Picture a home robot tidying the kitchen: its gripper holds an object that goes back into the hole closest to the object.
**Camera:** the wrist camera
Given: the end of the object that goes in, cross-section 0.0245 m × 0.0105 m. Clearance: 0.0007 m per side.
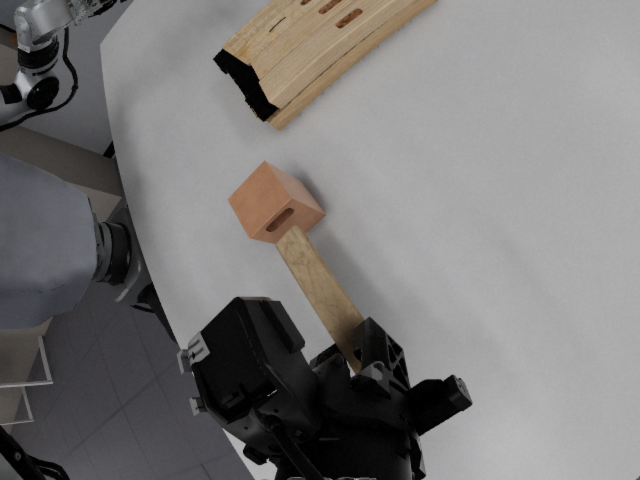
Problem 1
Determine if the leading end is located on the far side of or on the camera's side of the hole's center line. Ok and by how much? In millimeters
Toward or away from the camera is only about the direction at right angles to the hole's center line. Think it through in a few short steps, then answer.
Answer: Leading end at (287, 236), hole at (280, 220)
Gap along the axis ≈ 11.6 mm
Pushed straight in, it lands at (279, 224)
Its miss has a component of 3.5 px away from the camera
Scale that way ≈ 0.65 px/mm
Offset = 3.5 / 0.65 = 5.4 mm
So: Far side, 5.4 mm
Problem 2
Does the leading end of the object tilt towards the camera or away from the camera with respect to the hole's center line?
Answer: Away
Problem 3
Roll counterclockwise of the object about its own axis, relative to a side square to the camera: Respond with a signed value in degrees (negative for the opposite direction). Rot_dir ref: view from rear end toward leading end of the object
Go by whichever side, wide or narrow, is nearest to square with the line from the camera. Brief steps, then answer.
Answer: Across its leading end, its midline runs from (277, 247) to (298, 224)
Square to the camera, that would run from (273, 245) to (301, 227)
So it's rolled about 27° counterclockwise
So: 27
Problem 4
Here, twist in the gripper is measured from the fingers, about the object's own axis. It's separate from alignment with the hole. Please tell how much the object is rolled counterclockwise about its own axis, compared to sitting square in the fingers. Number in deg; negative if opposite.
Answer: 6
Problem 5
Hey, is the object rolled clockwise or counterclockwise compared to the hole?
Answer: Counterclockwise
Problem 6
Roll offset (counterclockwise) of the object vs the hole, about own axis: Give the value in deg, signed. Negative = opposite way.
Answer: 6
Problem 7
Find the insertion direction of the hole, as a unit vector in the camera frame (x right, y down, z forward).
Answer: [-0.54, -0.75, 0.38]
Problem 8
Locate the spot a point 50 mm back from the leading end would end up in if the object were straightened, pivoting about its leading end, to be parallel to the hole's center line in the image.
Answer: (324, 291)
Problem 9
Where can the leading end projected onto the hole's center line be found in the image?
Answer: (287, 231)
